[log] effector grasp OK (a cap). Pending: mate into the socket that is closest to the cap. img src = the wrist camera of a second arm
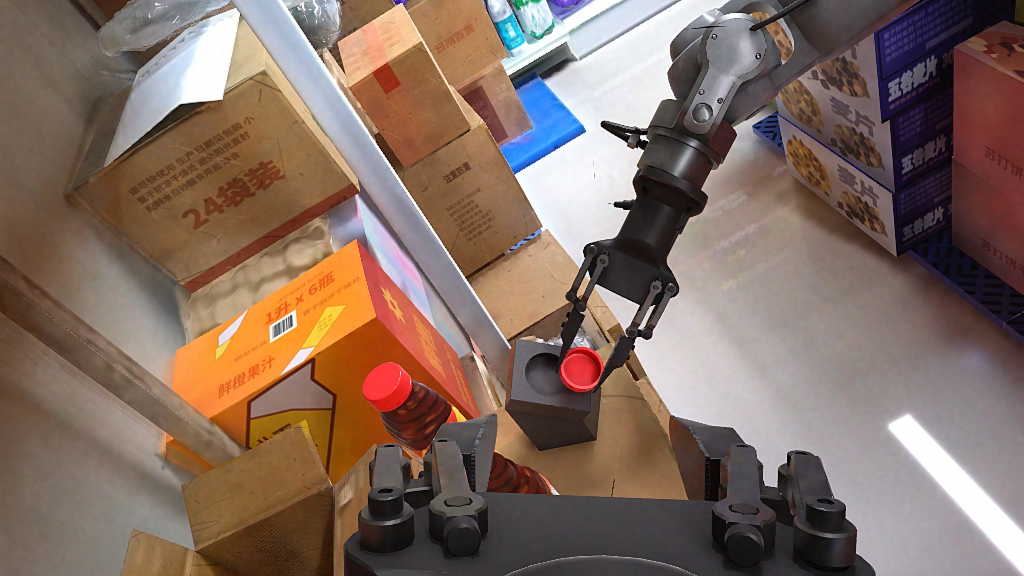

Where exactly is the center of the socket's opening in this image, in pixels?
(547, 373)
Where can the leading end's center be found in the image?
(579, 372)
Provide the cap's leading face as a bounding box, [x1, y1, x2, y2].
[559, 352, 599, 392]
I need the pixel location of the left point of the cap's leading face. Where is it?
(559, 371)
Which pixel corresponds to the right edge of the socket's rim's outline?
(569, 375)
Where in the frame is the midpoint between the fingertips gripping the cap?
(574, 383)
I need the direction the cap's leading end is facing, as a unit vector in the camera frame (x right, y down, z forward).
[-0.05, 0.34, 0.94]
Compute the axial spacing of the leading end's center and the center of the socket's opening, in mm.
18.5
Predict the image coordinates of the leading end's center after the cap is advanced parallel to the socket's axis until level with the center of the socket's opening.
(574, 379)
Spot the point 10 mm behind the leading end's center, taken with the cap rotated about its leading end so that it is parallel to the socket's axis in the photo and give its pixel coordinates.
(582, 368)
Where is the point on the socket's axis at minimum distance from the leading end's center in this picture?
(552, 366)
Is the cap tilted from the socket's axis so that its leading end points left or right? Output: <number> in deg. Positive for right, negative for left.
8
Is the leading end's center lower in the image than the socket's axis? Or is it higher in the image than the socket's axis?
Lower
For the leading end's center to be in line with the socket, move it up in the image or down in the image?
Up
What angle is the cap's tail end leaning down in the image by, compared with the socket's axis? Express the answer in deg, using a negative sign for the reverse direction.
9
